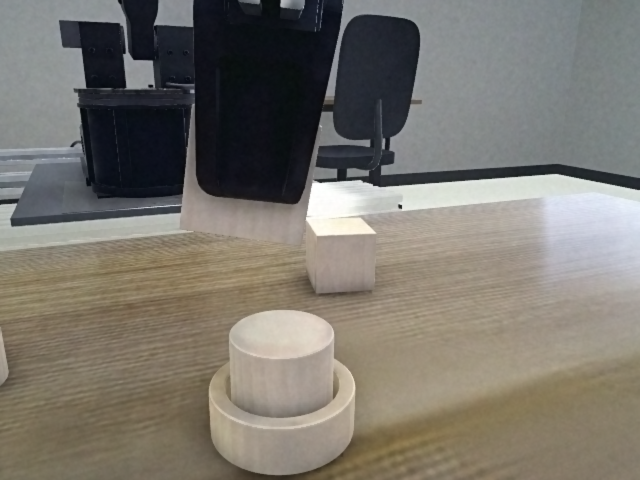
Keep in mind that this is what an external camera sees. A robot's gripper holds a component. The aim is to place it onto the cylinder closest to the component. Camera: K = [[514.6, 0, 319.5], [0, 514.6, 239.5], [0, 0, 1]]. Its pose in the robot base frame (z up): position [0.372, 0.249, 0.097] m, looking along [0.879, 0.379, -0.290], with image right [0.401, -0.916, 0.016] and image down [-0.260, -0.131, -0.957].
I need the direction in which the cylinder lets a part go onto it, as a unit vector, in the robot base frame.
[0.00, 0.00, -1.00]
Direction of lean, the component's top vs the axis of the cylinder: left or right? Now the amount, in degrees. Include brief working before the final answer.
Lower end at (244, 222)
10 mm back along its center line: (249, 186)
If it were straight, that would be at (243, 185)
The difference has a component of 6.0 px right
At about 3.85 px/mm, that's 6.0 / 3.85 = 1.6 mm
Its top leans asin(1.6 / 10) = 9° that way, so its lower end points left
So: Right, 9 degrees
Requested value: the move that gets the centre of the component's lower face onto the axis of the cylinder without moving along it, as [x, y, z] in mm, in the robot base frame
[1.3, -10.5, 0.0]
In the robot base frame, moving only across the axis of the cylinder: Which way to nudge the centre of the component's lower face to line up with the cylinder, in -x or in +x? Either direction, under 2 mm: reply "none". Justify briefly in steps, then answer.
Move right ≈ 9.7 mm, along [0.50, -0.87, 0.00]
Move away from the camera ≈ -4.1 mm, along [0.87, 0.50, 0.00]
x: 9.7 × 0.5 + -4.1 × 0.87 = 1.3 mm
So: none
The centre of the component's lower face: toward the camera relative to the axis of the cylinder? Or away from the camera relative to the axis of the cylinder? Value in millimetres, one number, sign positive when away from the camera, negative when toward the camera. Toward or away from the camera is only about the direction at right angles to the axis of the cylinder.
4.1
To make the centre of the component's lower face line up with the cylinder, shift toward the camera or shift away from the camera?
Toward
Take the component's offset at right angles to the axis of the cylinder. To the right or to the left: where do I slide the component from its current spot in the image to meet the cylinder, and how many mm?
To the right, 9.7 mm
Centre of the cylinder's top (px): (281, 330)
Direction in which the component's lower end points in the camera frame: [-0.17, 0.94, 0.28]
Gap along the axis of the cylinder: 30.3 mm
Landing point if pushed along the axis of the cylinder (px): (247, 325)
